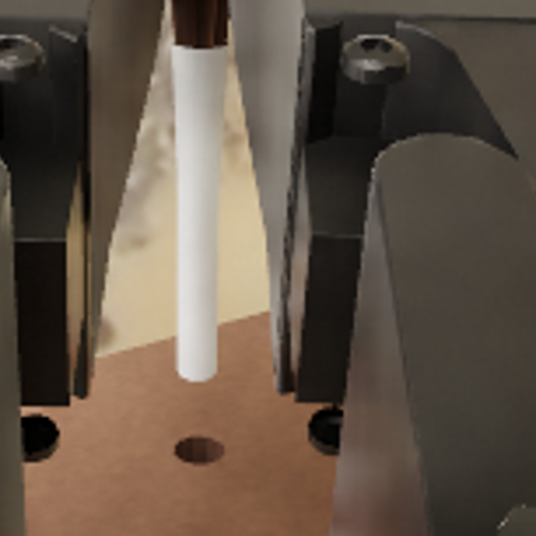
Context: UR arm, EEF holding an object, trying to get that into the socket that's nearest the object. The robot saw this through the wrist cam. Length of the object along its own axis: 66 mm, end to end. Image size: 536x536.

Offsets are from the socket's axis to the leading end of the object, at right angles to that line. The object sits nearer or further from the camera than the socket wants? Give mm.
Nearer, 2.3 mm.

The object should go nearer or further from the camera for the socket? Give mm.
Further, 2.3 mm.

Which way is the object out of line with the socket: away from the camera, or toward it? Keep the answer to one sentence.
It is out of line toward the camera.

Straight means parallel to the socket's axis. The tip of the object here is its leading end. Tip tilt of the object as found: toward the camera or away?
As found, the tip is tilted 2° away from the camera.
